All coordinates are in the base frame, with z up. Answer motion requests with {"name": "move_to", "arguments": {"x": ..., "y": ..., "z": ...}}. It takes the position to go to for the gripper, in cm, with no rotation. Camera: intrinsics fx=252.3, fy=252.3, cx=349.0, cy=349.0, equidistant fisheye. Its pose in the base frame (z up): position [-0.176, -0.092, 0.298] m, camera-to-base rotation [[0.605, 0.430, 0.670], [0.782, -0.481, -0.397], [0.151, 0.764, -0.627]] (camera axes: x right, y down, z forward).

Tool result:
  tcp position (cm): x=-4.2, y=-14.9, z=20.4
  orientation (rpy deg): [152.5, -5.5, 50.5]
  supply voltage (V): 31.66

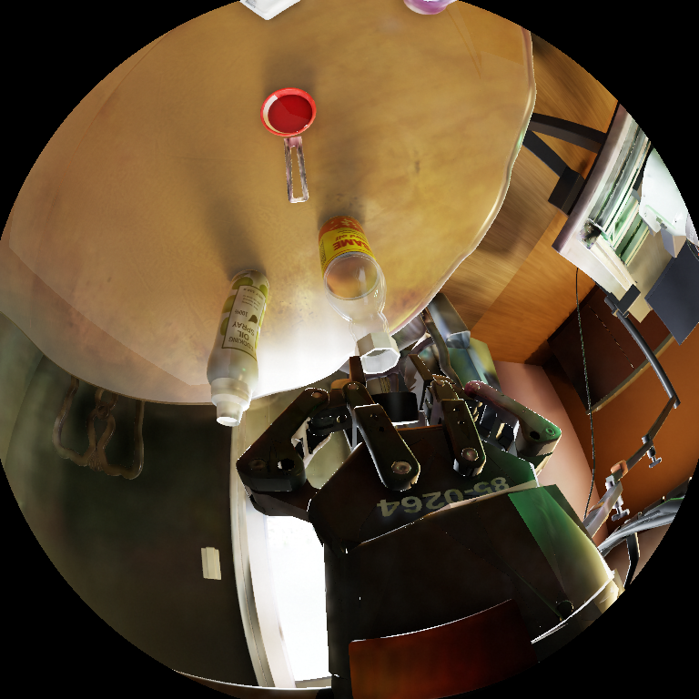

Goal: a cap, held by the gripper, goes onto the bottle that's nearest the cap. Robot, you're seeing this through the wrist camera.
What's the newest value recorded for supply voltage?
31.66 V
